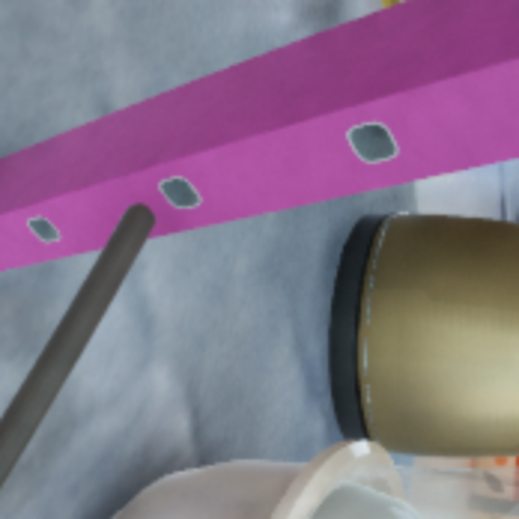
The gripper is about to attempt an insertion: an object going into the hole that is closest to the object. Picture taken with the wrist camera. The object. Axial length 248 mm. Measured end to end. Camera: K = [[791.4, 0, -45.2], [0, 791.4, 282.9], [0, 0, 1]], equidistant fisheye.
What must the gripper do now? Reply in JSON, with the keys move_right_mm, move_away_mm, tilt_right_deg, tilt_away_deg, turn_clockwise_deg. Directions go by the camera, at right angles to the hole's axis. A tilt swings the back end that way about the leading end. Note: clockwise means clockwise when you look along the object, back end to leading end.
{"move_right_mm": 4.6, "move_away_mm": 2.2, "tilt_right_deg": -1, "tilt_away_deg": 0, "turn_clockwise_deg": 0}

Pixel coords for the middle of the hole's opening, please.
(180, 193)

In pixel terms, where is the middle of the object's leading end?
(143, 212)

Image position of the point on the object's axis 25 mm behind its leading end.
(87, 308)

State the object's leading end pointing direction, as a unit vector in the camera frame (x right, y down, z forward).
[0.52, -0.74, 0.43]

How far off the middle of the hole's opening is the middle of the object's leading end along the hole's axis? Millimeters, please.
11 mm

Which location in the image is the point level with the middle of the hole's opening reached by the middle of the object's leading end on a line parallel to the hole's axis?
(164, 176)

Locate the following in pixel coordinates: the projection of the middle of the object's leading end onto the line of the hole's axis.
(159, 230)
